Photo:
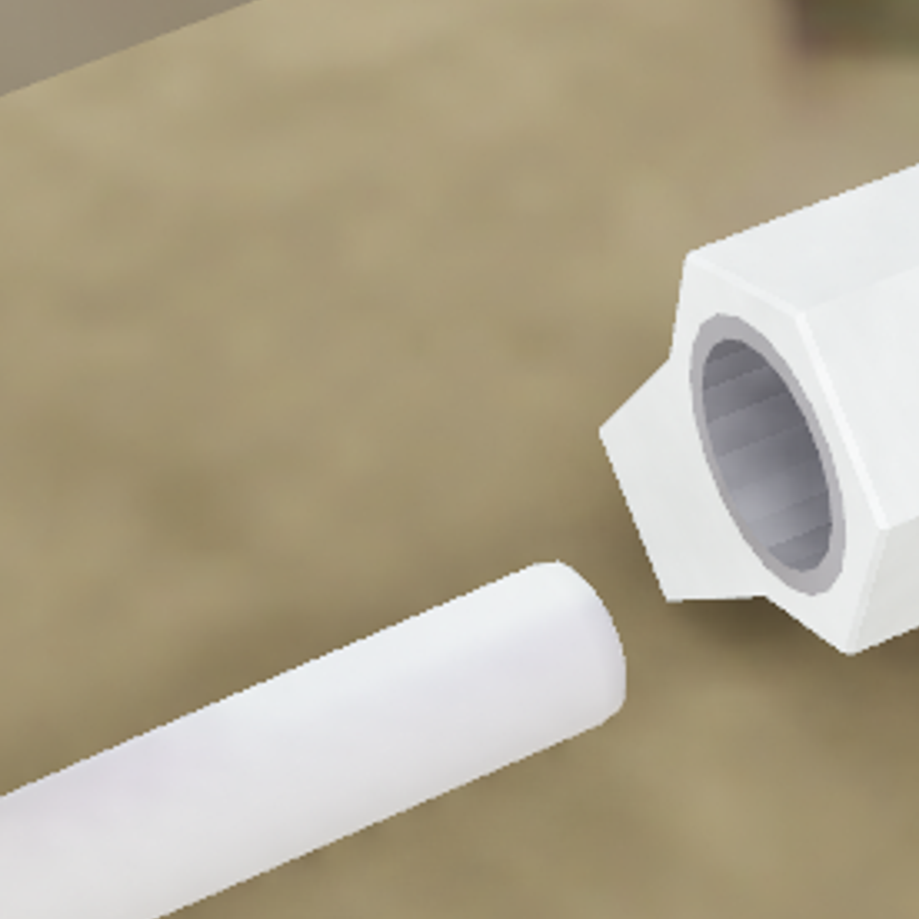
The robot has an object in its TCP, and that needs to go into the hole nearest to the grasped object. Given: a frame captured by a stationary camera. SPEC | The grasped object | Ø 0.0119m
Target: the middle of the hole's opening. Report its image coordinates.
[764, 456]

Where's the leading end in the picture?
[595, 631]

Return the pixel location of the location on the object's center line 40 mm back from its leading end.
[62, 864]

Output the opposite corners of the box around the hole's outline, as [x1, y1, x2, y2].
[702, 337, 831, 572]

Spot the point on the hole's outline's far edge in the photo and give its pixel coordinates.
[721, 476]

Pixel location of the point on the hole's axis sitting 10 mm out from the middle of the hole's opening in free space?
[635, 508]

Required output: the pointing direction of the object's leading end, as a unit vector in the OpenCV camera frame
[0.90, -0.39, 0.18]

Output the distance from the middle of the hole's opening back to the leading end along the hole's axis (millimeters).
15 mm

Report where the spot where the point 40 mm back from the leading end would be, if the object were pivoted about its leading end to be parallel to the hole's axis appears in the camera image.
[57, 852]

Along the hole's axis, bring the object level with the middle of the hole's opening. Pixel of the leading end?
[782, 555]

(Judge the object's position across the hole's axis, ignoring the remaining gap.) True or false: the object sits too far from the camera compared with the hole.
True

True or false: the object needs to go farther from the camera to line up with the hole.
False

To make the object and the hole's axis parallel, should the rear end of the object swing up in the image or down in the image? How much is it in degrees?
Up, 1°
